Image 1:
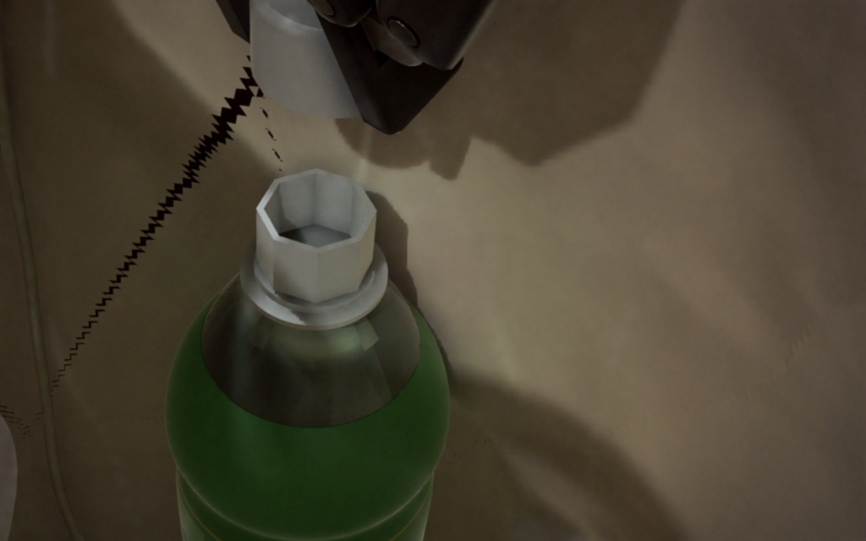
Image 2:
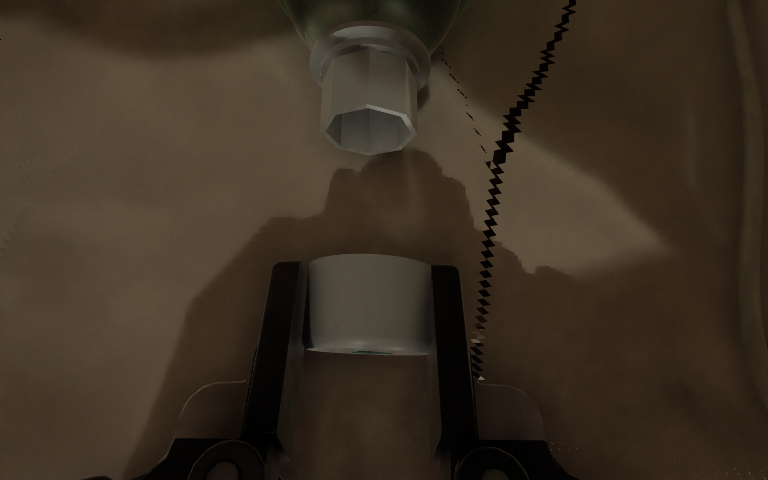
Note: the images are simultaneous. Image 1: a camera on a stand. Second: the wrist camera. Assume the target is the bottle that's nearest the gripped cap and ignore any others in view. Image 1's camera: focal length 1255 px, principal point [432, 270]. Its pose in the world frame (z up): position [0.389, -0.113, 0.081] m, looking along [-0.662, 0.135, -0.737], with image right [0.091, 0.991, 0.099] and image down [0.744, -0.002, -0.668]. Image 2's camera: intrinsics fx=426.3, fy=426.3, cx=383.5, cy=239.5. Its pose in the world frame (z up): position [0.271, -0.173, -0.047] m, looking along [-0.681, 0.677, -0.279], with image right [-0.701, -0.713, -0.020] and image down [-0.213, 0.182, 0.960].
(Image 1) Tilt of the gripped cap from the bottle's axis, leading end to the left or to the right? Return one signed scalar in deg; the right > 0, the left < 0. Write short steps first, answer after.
Leading end at [330, 64]
10 mm back along its center line: [333, 21]
If it were straight, that would be at [333, 20]
The difference has a component of 0.0 px to the right
At about 5.51 px/mm, that's 0.0 / 5.51 = 0.0 mm
Its rear end leans asin(0.0 / 10) = 0° that way
Answer: 0
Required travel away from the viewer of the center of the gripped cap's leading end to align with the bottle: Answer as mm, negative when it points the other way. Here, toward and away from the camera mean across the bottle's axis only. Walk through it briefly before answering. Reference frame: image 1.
Image 1: leading end at [330, 64], bottle at [317, 209]
Image 2: leading end at [371, 270], bottle at [368, 133]
Let g be the gap along the axis, d the offset away from image 1's camera, and s the offset to the right in image 1
s ≈ 1.3 mm
In image 1 it looks 27.4 mm out along the axis: 0.7 g + 0.71 d = 27.4
In image 2 it looks 1.9 mm across the axis (right is positive): 0.69 d - 0.72 s = 1.9
Solving: g = 35.0 mm, d = 4.1 mm
Answer: -4.1
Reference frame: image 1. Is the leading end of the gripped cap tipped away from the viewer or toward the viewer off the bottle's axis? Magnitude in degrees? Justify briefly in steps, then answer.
If it were straight, the gripped cap would be seen about 51° from end-on
It's seen about 50° from end-on
Its rear end leans 51 - 50 = 1° toward the viewer, so its leading end points away from the viewer
Answer: 1° away
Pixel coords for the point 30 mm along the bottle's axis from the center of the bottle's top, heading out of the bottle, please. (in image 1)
[322, 97]
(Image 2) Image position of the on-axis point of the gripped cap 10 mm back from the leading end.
[369, 312]
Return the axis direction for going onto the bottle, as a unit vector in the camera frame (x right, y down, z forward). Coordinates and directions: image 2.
[0.02, -0.96, 0.28]
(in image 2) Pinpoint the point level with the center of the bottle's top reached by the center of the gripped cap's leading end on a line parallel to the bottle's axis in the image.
[375, 141]
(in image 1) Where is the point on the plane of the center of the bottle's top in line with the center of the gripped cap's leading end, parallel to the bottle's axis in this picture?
[324, 195]
